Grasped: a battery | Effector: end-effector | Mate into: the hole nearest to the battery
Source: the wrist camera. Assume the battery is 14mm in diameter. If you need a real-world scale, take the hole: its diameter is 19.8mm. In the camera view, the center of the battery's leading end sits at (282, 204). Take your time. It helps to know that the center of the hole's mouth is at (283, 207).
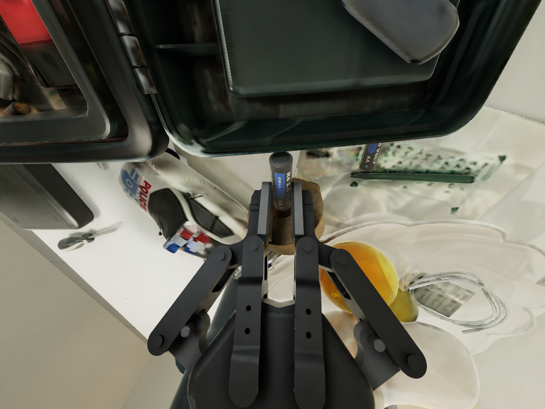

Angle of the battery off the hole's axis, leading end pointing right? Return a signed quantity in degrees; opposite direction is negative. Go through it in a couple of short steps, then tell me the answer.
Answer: Leading end at (282, 204)
30 mm back along its center line: (281, 180)
If it were straight, that would be at (271, 181)
The difference has a component of 9.5 px right
At about 1.48 px/mm, that's 9.5 / 1.48 = 6.4 mm
Its rear end leans asin(6.4 / 30) = 12° that way, so its leading end points left
Answer: -12

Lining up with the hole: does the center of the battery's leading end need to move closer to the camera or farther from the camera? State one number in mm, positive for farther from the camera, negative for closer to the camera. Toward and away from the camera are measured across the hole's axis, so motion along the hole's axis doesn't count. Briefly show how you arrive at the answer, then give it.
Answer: Leading end at (282, 204), hole at (283, 207)
Gap along the axis ≈ 1.5 mm
Pushed straight in, it lands at (282, 205)
Its miss has a component of 2.2 px farther from the camera
Scale that way ≈ 1.0 px/mm
Offset = 2.2 / 1.0 = 2.2 mm
Answer: -2.2

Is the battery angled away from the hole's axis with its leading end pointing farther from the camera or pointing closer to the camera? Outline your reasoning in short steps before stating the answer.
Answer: Leading end at (282, 204)
30 mm back along its center line: (281, 180)
If it were straight, that would be at (271, 181)
The difference has a component of 2.8 px closer to the camera
At about 1.08 px/mm, that's 2.8 / 1.08 = 2.6 mm
Its rear end leans asin(2.6 / 30) = 5° that way, so its leading end points farther from the camera
Answer: farther
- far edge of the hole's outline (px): (279, 198)
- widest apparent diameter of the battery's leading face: 17 px
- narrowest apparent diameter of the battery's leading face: 14 px
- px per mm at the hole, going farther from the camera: 1.0
